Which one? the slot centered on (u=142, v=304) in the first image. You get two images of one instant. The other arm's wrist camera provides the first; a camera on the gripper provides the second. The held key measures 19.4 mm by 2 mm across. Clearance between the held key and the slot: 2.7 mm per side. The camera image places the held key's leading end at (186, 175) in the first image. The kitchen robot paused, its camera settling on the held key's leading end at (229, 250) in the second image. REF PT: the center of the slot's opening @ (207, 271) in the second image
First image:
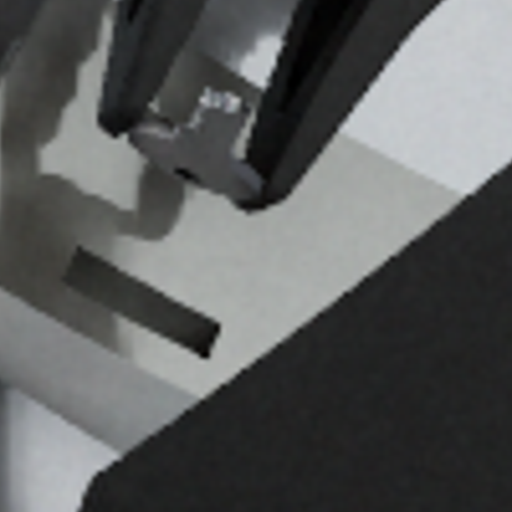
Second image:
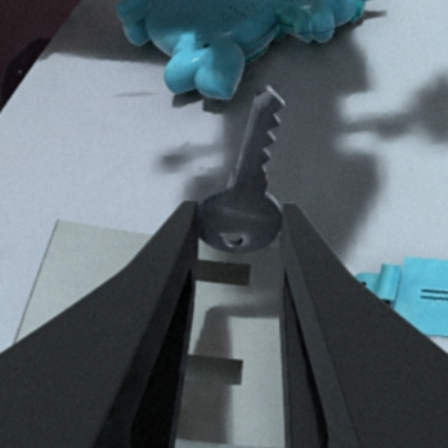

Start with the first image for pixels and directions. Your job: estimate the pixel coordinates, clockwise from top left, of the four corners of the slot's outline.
(78, 245), (222, 323), (208, 361), (61, 281)

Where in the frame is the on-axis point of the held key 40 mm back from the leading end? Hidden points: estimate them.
(229, 107)

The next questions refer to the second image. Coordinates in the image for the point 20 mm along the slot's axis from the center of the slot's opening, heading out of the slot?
(209, 233)

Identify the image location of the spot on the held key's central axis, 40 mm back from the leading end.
(268, 98)

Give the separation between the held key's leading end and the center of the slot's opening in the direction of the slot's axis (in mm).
29.1 mm

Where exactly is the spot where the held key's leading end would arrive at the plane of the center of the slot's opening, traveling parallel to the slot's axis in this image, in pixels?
(222, 303)

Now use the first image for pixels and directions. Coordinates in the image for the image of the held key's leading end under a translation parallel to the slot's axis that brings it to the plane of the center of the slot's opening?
(132, 237)

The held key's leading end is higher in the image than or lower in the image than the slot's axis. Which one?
higher

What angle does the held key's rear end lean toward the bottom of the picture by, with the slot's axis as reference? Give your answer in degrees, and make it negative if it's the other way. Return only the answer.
14

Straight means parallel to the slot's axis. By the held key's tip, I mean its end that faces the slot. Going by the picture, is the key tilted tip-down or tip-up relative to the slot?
tip-up

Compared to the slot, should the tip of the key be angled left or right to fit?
Left.

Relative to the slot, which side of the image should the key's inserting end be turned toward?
Left

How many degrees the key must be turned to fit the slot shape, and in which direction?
2° clockwise

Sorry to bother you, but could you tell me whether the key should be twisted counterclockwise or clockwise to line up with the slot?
Clockwise
